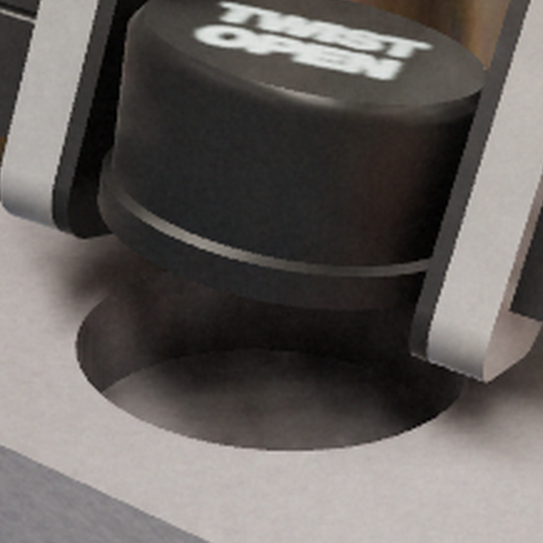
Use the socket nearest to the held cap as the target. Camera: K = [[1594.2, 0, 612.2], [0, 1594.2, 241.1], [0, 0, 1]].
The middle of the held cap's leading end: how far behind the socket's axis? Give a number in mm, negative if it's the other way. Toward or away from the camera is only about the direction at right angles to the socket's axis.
-0.2
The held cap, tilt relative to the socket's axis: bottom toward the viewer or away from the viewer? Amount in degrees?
toward, 1 deg
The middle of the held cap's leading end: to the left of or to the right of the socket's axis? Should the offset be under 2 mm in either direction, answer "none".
none
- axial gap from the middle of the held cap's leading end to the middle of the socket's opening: 12.6 mm
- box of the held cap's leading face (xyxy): [98, 149, 472, 310]
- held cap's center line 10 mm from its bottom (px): (309, 118)
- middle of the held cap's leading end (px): (290, 223)
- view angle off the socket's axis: 61 deg
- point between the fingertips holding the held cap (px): (296, 216)
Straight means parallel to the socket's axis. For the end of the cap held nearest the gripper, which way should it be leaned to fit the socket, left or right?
left
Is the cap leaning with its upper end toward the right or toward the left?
Its upper end is leaning toward the right.
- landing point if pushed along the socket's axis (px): (280, 347)
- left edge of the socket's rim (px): (76, 333)
